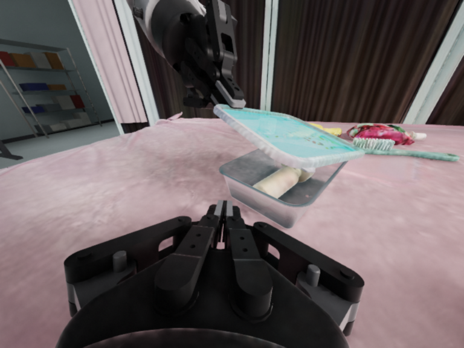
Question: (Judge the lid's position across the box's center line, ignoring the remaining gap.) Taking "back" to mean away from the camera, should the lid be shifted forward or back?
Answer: back
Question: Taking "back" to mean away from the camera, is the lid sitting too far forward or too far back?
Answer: too far forward
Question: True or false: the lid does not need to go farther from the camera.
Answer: False
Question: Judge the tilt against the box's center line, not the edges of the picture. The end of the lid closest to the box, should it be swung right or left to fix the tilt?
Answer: It should be swung right.
